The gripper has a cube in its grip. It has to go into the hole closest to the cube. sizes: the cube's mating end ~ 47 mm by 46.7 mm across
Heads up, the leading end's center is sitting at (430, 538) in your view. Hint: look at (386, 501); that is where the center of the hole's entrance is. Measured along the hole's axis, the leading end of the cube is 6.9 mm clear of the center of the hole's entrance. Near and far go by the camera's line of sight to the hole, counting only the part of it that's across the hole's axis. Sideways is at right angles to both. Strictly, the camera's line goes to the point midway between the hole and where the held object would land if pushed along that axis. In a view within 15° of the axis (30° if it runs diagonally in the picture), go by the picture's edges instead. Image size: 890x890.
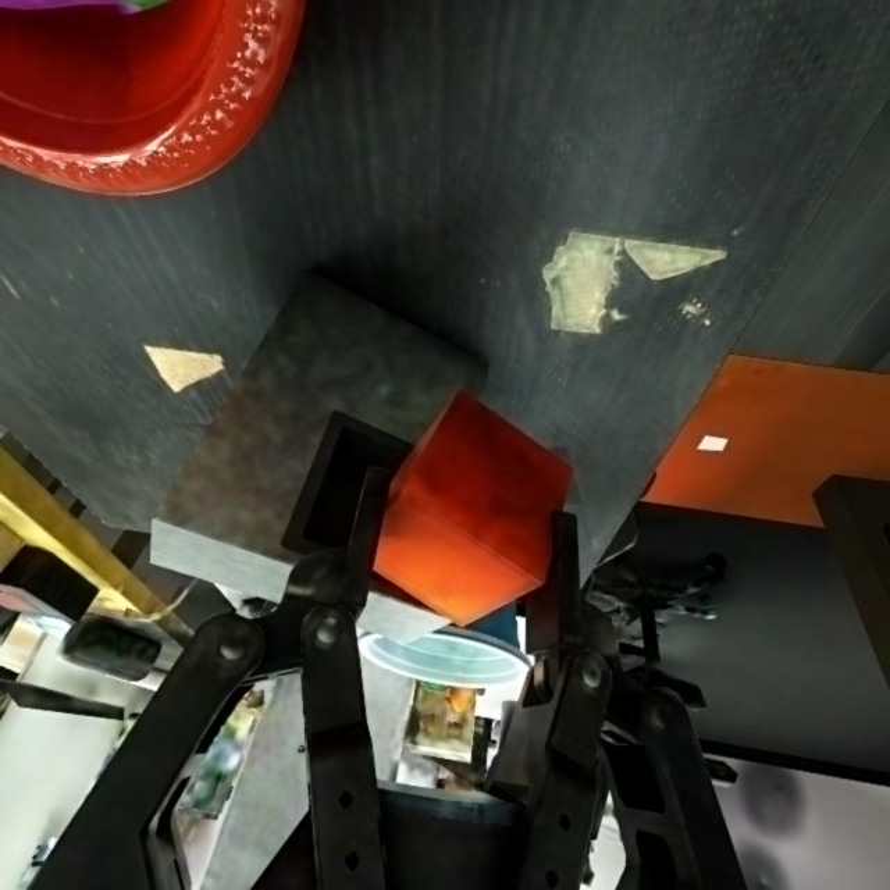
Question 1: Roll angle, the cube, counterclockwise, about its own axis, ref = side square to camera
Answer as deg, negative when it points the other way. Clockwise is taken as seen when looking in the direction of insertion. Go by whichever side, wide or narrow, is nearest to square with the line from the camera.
20
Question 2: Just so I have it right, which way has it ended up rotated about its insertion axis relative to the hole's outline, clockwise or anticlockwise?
Clockwise
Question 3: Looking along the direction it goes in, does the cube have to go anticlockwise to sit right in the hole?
Yes
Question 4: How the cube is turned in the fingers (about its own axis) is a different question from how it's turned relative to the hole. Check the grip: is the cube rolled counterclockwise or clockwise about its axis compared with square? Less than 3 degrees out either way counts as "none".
clockwise
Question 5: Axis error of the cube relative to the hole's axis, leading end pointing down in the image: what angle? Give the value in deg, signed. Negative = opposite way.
1
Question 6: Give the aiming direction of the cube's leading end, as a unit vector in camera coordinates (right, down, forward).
[-0.46, 0.52, 0.72]
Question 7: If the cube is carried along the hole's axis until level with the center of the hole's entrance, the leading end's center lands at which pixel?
(422, 544)
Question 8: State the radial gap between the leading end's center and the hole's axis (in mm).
21.4 mm
